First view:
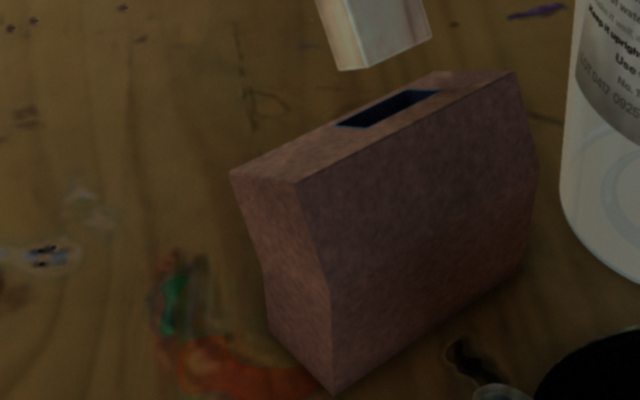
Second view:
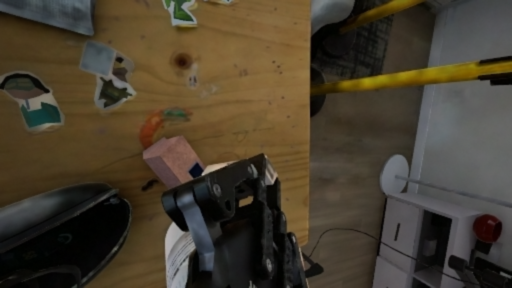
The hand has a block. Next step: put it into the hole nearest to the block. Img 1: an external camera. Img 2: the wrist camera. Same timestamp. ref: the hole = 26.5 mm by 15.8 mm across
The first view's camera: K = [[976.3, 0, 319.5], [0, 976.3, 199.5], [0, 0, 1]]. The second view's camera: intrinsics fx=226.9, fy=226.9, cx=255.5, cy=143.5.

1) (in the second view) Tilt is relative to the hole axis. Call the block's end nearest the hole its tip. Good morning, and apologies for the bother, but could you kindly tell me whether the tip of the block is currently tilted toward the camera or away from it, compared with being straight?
Toward
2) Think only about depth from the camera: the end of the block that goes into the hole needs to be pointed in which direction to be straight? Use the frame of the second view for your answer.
Away from the camera
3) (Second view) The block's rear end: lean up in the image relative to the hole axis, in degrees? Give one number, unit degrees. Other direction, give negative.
1
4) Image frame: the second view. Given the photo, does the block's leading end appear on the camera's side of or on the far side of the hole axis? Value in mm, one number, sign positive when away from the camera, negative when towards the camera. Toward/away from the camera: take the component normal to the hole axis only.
3.3
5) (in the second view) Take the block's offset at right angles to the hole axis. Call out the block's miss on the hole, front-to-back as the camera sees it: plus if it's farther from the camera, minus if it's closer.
+3.3 mm
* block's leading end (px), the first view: (385, 54)
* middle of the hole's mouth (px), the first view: (387, 108)
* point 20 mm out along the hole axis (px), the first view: (366, 40)
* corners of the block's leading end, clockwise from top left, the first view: (337, 72), (402, 42), (434, 37), (367, 68)
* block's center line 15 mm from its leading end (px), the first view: (369, 3)
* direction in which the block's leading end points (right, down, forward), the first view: [0.32, 0.91, 0.27]
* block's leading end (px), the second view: (210, 178)
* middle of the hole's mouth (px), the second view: (199, 175)
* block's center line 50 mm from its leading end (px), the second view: (247, 173)
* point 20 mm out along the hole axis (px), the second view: (212, 174)
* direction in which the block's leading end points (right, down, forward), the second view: [-0.82, 0.18, 0.55]
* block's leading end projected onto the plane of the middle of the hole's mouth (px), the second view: (202, 179)
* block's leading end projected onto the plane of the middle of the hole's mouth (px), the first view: (399, 101)
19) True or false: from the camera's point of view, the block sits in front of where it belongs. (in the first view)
False
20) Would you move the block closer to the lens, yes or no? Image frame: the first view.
Yes
